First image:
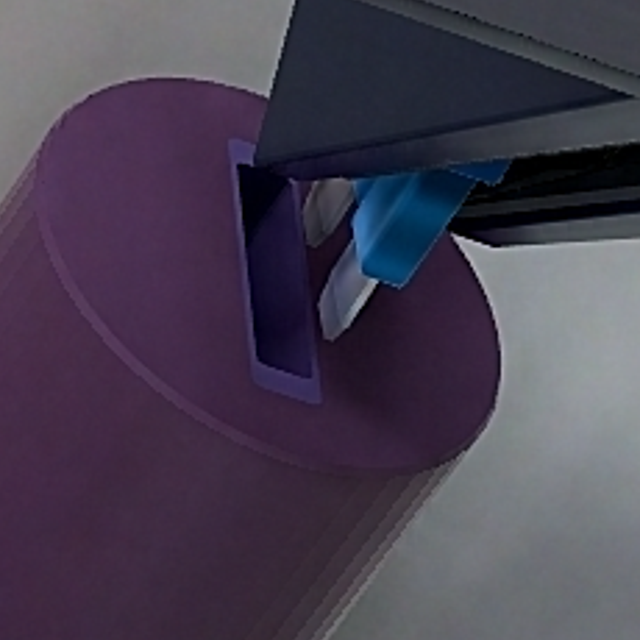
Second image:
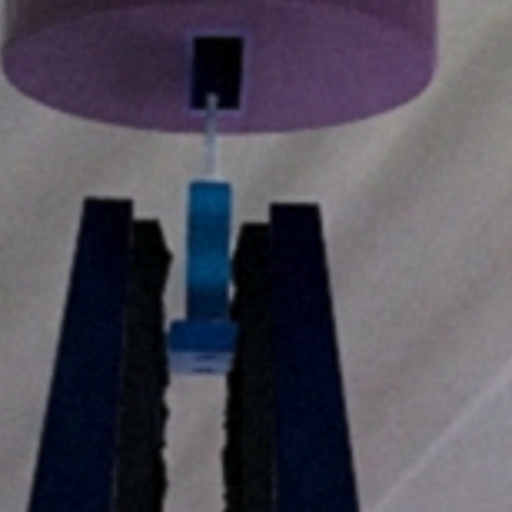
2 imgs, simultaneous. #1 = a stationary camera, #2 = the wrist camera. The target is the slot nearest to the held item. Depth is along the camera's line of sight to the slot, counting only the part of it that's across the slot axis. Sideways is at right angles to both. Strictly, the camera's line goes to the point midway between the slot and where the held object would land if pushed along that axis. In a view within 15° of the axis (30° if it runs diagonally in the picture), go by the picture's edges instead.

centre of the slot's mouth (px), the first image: (274, 269)
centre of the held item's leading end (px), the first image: (316, 275)
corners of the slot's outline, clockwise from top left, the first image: (236, 160), (291, 179), (313, 380), (256, 362)
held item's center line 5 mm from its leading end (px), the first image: (353, 218)
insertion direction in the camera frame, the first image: [-0.49, 0.67, 0.56]
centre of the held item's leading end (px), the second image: (210, 112)
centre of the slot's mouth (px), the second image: (215, 74)
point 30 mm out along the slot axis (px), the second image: (206, 462)
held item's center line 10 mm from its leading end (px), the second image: (207, 244)
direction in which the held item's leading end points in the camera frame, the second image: [0.04, -0.99, 0.14]
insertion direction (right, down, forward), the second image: [0.05, -0.97, 0.23]
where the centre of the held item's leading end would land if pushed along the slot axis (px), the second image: (212, 56)
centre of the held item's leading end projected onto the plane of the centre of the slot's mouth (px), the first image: (284, 321)

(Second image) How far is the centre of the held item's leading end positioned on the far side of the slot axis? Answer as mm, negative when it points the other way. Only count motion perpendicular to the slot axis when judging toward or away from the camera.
-5

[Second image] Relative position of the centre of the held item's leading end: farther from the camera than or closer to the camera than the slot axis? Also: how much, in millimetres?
5 mm closer

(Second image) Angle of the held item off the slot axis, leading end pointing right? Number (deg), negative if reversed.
0

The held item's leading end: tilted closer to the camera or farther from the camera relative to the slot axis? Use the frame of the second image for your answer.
closer

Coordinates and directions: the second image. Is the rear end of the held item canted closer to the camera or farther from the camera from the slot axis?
farther
